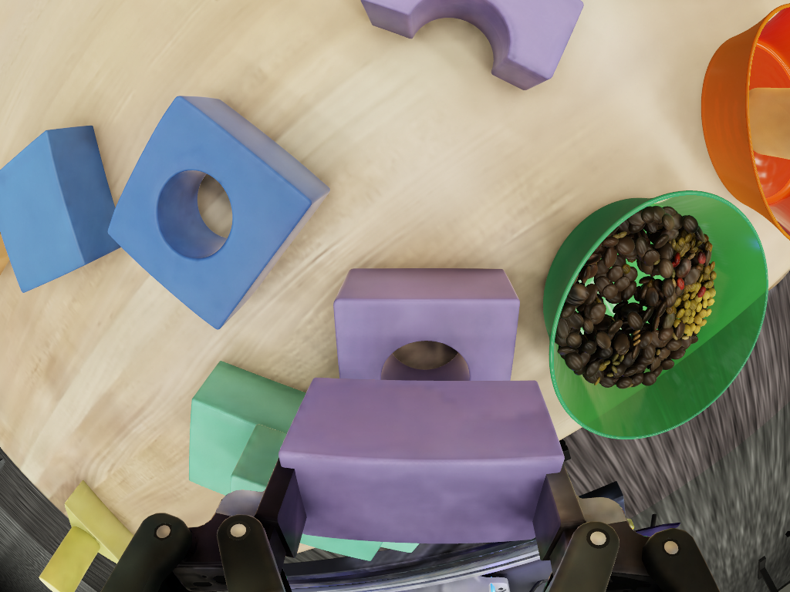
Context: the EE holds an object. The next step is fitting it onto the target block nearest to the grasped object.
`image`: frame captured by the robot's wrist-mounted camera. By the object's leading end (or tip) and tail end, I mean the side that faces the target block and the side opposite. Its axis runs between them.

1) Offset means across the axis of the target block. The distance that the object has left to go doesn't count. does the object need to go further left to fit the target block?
no
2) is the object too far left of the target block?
yes
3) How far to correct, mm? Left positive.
-0.8 mm
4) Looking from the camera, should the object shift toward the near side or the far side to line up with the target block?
Far side
